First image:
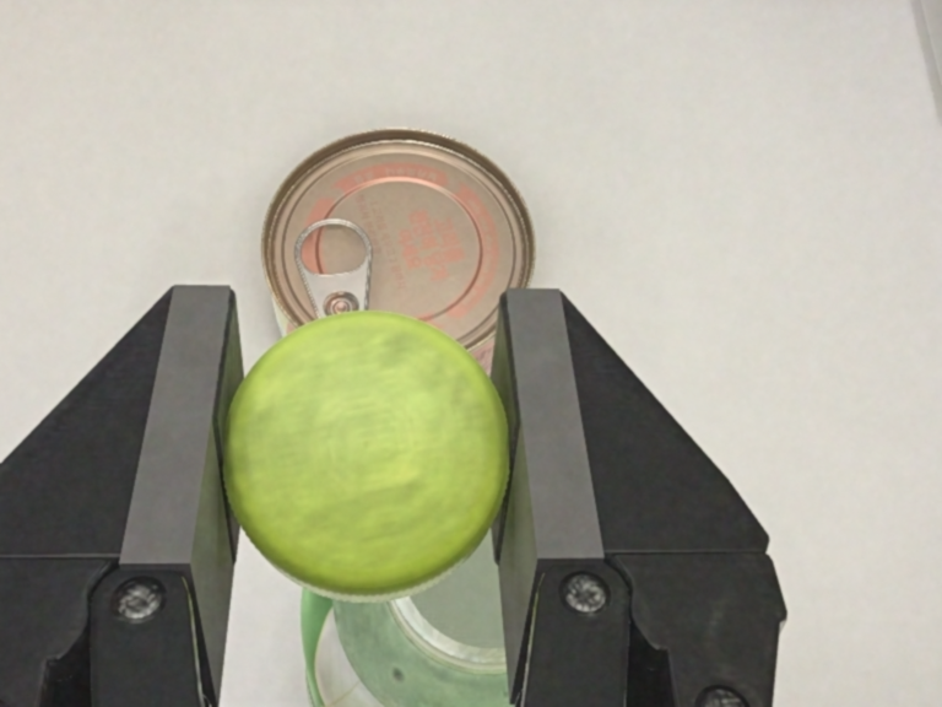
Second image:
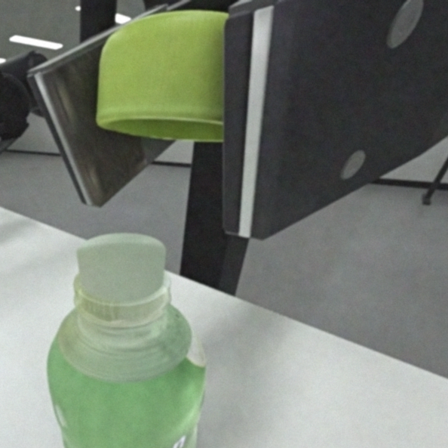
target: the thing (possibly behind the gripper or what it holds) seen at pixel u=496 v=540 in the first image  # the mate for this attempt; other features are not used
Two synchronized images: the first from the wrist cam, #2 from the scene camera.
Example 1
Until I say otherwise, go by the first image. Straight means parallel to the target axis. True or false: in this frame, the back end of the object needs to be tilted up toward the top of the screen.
True
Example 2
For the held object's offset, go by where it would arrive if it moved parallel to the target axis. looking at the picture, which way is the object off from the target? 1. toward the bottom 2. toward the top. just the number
2
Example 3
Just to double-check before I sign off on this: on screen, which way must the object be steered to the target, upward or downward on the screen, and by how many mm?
Downward, 1 mm
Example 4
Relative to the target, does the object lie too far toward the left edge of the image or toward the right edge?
It lies too far toward the left edge.
